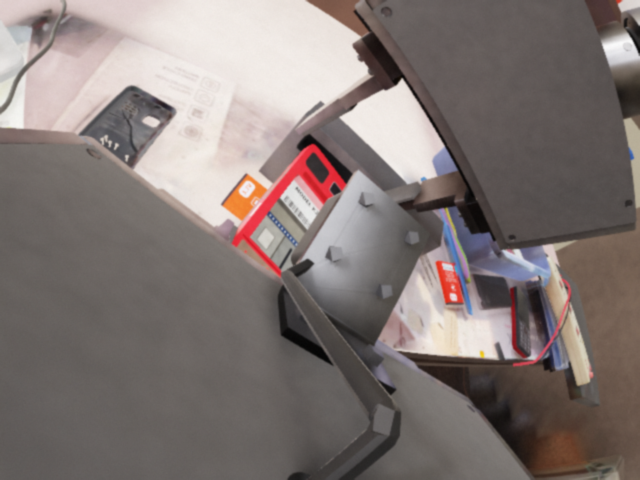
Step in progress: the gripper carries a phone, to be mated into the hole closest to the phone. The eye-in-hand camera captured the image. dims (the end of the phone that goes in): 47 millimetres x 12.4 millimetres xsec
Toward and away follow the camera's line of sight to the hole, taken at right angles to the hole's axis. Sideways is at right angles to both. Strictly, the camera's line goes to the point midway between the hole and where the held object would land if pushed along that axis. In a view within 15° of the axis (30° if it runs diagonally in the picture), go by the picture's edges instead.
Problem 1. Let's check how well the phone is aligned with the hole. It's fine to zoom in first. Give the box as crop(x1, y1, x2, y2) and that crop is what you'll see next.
crop(230, 90, 430, 290)
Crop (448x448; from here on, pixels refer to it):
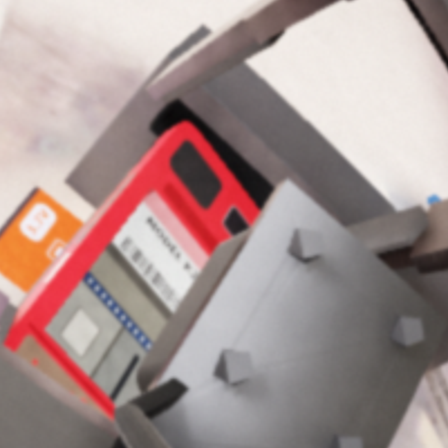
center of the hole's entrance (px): (219, 164)
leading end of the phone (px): (217, 180)
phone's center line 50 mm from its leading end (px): (155, 272)
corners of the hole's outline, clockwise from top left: (174, 94), (292, 204), (260, 231), (146, 126)
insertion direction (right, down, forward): [0.37, -0.64, 0.67]
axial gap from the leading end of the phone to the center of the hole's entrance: 2.0 mm
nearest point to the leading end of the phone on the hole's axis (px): (216, 167)
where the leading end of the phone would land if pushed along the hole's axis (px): (219, 177)
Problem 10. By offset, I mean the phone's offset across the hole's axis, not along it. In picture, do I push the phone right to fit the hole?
No
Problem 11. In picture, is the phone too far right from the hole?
Yes
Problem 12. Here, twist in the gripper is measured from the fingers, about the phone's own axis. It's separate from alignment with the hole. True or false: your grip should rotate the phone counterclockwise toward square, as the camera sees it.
True
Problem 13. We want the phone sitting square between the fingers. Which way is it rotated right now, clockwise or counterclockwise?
Right now it's rotated clockwise, by 13°.
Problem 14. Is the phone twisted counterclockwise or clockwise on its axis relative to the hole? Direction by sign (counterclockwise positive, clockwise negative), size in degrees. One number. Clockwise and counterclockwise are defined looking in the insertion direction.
-12
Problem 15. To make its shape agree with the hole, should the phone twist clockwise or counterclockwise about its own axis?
counterclockwise
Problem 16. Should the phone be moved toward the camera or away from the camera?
toward the camera
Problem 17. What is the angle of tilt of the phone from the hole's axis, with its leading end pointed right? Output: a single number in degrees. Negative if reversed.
-1
